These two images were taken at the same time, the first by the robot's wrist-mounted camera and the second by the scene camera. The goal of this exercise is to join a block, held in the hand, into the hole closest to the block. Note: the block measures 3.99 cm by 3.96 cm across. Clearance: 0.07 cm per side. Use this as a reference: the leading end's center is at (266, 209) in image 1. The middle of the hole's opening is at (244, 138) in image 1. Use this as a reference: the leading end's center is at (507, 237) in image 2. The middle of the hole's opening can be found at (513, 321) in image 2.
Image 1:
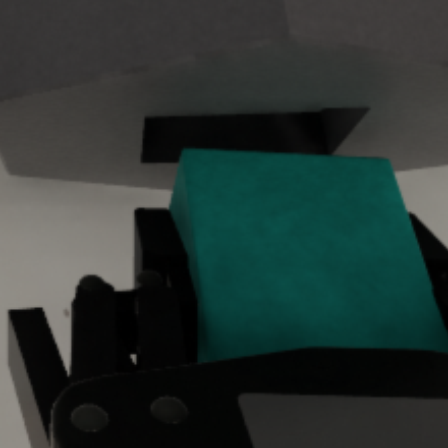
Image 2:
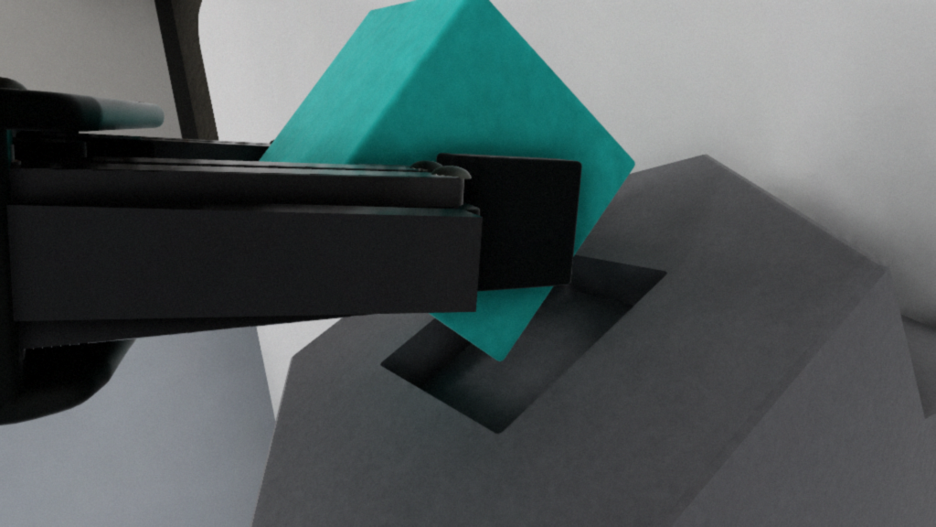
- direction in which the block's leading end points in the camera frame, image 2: [0.67, 0.53, 0.52]
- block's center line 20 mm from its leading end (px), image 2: (432, 173)
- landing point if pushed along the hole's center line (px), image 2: (533, 289)
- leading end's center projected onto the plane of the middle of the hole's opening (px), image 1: (257, 148)
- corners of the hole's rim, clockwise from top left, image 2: (378, 364), (522, 245), (669, 271), (498, 435)

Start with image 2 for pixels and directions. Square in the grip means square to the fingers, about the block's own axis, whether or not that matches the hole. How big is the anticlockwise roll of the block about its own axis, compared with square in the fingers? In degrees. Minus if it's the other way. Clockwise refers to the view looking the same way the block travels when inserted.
-2

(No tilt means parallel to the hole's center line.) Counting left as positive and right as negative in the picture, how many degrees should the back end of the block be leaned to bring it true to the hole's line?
-19°

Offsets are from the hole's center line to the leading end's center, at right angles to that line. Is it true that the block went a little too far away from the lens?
Yes

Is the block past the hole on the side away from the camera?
Yes

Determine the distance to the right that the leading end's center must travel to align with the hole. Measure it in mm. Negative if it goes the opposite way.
-6

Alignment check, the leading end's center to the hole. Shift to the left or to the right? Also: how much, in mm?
6 mm left
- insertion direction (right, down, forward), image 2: [0.44, 0.80, 0.41]

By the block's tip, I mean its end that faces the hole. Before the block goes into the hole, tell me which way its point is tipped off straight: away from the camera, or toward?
Away

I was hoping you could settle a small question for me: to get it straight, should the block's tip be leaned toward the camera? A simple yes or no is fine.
Yes

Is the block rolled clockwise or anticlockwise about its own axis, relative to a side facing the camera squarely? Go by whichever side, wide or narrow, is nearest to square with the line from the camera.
anticlockwise
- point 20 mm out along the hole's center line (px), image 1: (258, 243)
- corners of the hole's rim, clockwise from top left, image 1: (144, 113), (371, 106), (328, 158), (140, 163)

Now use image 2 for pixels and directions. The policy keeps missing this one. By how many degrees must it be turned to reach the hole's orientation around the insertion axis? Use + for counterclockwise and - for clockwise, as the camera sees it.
7°

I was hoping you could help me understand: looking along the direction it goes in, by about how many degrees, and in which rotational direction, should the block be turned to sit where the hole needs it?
7° counterclockwise
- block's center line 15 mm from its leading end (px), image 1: (280, 280)
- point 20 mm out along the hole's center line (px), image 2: (465, 232)

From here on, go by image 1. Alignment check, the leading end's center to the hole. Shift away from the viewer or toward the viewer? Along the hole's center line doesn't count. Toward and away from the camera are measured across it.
toward

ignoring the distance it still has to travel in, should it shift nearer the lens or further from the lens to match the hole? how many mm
nearer the lens, 9 mm
